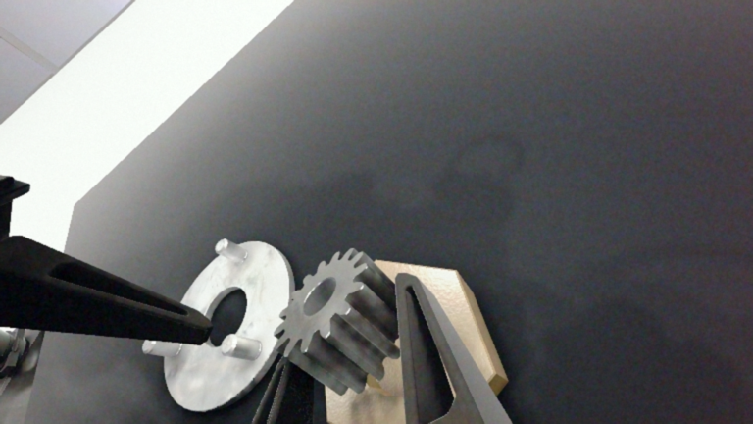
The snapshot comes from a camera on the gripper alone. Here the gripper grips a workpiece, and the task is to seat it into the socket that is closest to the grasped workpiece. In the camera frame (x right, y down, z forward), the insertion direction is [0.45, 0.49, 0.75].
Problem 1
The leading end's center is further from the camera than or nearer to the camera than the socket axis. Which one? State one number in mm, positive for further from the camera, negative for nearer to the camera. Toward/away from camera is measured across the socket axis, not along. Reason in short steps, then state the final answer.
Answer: Leading end at (365, 335), socket at (393, 343)
Gap along the axis ≈ 43.3 mm
Pushed straight in, it lands at (409, 353)
Its miss has a component of 18.0 px nearer to the camera
Scale that way ≈ 1.94 px/mm
Offset = 18.0 / 1.94 = 9.3 mm
Final answer: -9.3
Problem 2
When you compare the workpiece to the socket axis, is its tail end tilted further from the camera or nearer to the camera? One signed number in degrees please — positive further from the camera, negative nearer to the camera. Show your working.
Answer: Leading end at (365, 335)
20 mm back along its center line: (329, 305)
If it were straight, that would be at (336, 323)
The difference has a component of 17.4 px further from the camera
At about 2.39 px/mm, that's 17.4 / 2.39 = 7.3 mm
Its tail end leans asin(7.3 / 20) = 21° that way, so its leading end points nearer to the camera
Final answer: 21
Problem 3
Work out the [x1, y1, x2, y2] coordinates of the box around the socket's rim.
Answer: [354, 299, 437, 395]
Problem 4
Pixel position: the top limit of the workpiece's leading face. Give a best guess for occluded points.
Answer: (394, 288)
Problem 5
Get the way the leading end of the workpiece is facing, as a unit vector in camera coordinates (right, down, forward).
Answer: [0.61, 0.69, 0.39]
